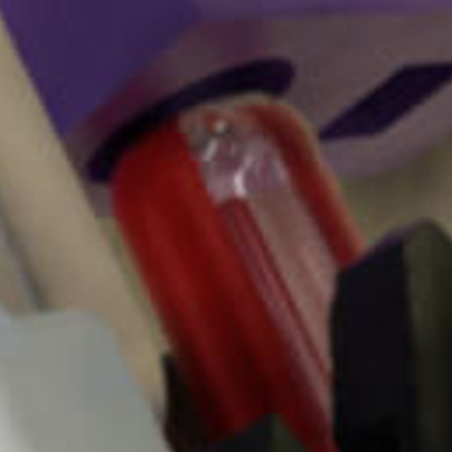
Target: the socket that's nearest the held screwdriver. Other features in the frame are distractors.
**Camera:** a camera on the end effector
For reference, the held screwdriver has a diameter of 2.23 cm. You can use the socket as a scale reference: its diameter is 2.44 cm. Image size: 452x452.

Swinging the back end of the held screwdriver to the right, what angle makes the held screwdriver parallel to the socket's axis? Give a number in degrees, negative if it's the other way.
+2.7
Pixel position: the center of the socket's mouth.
(191, 122)
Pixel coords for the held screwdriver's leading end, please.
(191, 127)
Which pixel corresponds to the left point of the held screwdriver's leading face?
(110, 165)
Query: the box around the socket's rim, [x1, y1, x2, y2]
[85, 58, 295, 183]
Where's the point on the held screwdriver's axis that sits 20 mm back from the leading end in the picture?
(273, 304)
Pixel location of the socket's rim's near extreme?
(175, 91)
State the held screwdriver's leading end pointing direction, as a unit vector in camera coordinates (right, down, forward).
[-0.39, -0.81, 0.43]
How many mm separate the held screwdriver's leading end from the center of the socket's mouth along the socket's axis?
0.4 mm
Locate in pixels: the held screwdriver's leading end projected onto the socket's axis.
(193, 126)
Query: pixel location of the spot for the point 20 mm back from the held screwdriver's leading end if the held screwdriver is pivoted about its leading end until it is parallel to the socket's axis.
(282, 300)
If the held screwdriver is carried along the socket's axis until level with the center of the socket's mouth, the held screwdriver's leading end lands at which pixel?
(189, 123)
